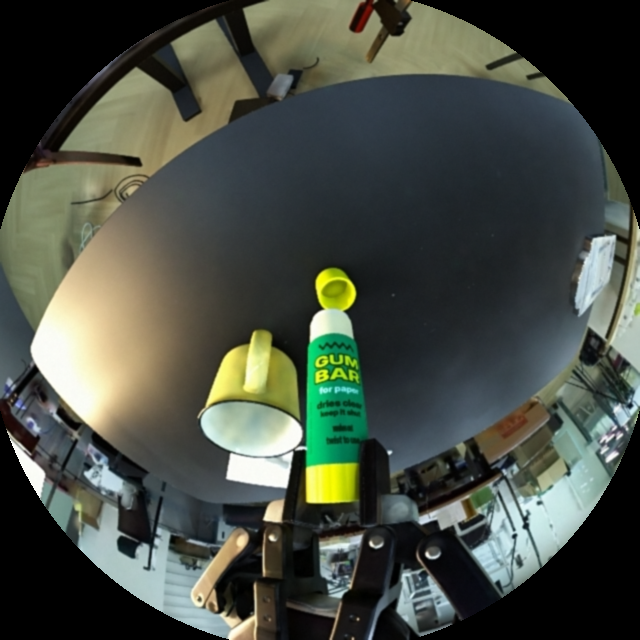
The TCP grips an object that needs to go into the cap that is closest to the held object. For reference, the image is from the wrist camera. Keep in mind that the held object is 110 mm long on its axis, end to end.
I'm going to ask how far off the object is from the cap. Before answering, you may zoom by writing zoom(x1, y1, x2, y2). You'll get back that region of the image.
zoom(230, 240, 480, 490)
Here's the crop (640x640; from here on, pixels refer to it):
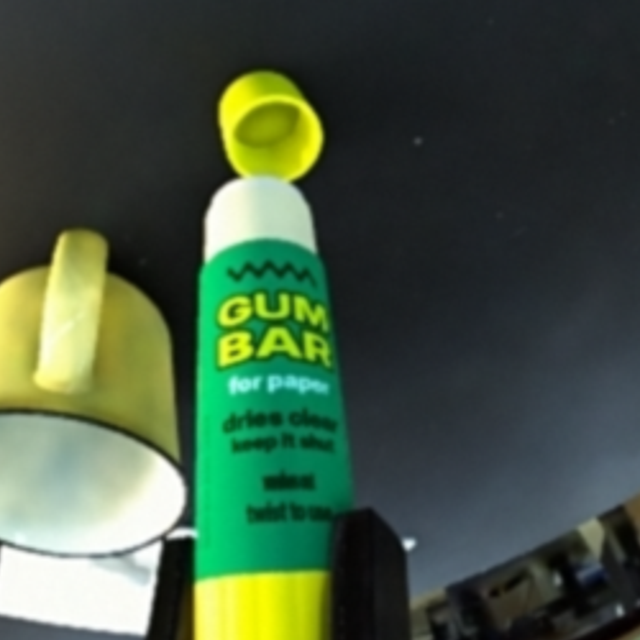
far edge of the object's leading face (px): (271, 237)

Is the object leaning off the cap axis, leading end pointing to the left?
no
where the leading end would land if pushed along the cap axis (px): (242, 153)

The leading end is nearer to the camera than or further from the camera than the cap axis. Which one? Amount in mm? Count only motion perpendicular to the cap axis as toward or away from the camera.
0 mm
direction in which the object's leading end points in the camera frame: [-0.01, -0.71, 0.70]

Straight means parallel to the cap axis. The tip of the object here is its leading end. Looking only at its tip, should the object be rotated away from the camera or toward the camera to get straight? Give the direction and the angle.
Away from the camera, 13.5°

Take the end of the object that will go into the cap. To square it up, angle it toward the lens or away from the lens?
Away from the lens
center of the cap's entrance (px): (274, 141)
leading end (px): (258, 208)
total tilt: 16.6°
